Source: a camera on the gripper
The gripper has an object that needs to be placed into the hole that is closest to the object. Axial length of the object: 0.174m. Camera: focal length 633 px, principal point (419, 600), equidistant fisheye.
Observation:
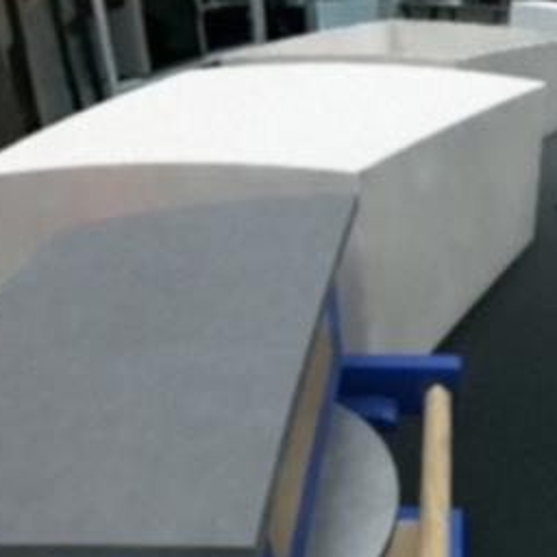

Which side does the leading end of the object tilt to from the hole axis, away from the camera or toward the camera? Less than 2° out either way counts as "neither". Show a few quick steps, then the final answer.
Leading end at (437, 389)
50 mm back along its center line: (435, 480)
If it were straight, that would be at (434, 494)
The difference has a component of 13.2 px toward the camera
At about 2.27 px/mm, that's 13.2 / 2.27 = 5.8 mm
Its tail end leans asin(5.8 / 50) = 7° that way, so its leading end points away from the camera
=> away
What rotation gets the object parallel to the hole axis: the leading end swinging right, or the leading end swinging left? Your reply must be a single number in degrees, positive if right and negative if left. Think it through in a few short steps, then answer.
Leading end at (437, 389)
50 mm back along its center line: (435, 480)
If it were straight, that would be at (434, 494)
The difference has a component of 0.3 px right
At about 3.39 px/mm, that's 0.3 / 3.39 = 0.1 mm
Its tail end leans asin(0.1 / 50) = 0° that way
=> 0
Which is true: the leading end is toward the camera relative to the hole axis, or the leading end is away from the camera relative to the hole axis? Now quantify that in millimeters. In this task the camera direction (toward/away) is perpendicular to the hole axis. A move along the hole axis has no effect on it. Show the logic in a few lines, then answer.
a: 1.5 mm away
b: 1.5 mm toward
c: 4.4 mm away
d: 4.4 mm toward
Leading end at (437, 389), hole at (428, 392)
Gap along the axis ≈ 3.4 mm
Pushed straight in, it lands at (438, 383)
Its miss has a component of 9.5 px toward the camera
Scale that way ≈ 2.15 px/mm
Offset = 9.5 / 2.15 = 4.4 mm
=> d
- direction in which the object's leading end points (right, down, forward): [0.03, -0.78, 0.63]
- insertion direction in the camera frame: [0.04, -0.85, 0.53]
